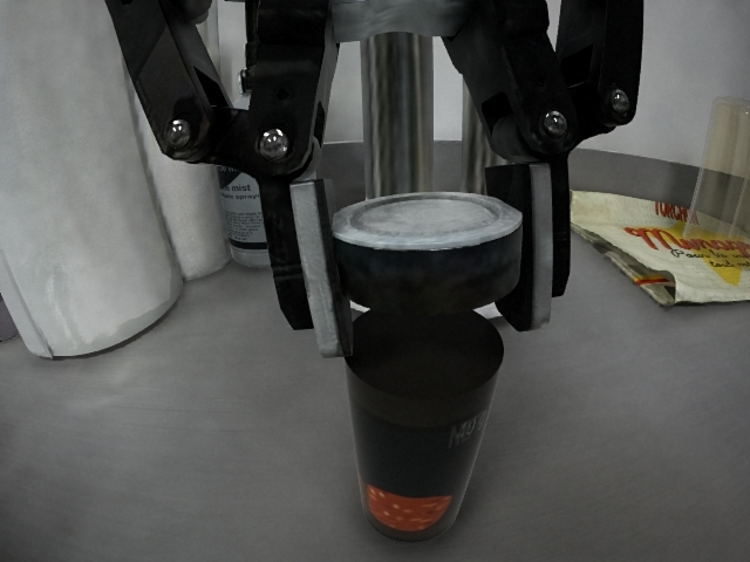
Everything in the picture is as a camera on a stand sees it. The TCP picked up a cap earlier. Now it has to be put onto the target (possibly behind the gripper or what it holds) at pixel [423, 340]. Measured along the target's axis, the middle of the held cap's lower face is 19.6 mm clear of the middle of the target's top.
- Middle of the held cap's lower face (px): [427, 268]
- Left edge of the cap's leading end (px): [338, 270]
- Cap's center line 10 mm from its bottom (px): [425, 224]
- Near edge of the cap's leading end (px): [424, 316]
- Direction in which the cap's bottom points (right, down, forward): [0.09, 0.90, 0.42]
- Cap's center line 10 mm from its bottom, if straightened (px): [428, 225]
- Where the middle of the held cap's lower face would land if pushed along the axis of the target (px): [423, 339]
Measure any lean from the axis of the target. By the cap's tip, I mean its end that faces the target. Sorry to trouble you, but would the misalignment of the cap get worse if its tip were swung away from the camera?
No
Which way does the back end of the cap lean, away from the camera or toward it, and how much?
Away from the camera, 3 degrees.
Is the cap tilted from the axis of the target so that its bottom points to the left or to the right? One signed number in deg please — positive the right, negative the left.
4
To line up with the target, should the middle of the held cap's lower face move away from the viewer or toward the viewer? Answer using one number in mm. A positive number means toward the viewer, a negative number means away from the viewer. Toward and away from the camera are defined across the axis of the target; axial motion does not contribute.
0.2
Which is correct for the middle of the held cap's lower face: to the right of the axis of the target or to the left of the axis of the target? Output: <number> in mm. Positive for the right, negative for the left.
0.0
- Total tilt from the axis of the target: 5 degrees
